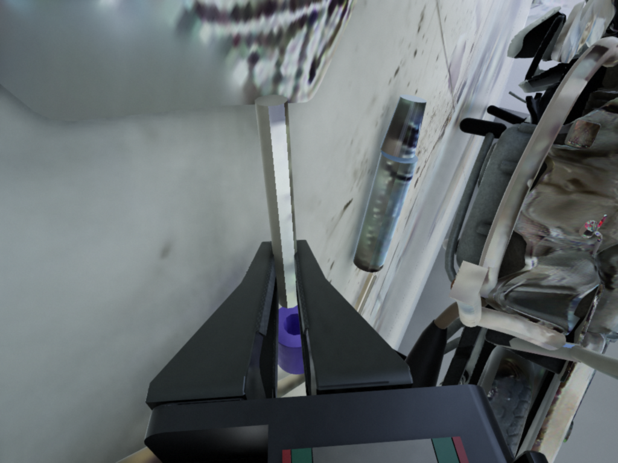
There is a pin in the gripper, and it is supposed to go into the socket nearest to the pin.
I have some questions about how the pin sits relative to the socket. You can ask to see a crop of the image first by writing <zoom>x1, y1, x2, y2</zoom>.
<zoom>230, 250, 360, 380</zoom>
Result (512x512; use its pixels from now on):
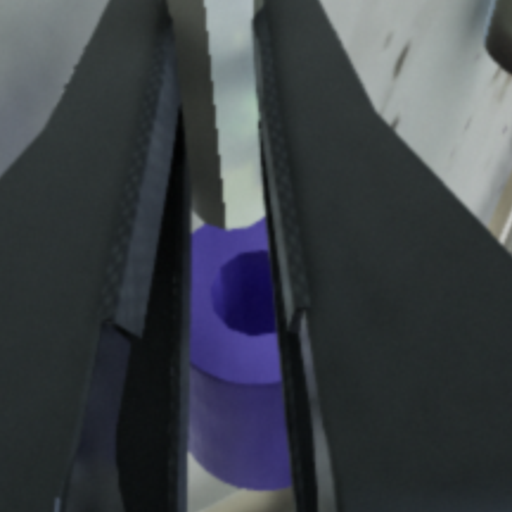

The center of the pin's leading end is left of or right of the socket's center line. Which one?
Left

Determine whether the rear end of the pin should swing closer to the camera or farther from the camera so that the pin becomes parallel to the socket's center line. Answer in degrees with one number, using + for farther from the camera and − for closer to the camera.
-8

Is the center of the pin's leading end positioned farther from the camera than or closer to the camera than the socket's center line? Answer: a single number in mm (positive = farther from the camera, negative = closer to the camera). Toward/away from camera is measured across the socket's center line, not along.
2.5

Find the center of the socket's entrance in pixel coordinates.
(257, 292)

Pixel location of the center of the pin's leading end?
(232, 195)

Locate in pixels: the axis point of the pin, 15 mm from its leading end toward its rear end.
(223, 96)

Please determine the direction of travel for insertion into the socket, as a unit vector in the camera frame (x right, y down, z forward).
[0.00, 0.69, 0.73]

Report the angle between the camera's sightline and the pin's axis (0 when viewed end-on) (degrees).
41

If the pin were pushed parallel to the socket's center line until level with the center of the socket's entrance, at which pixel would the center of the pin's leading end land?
(238, 274)

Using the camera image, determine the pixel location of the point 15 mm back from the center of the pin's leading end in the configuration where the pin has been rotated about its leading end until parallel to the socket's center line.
(225, 111)
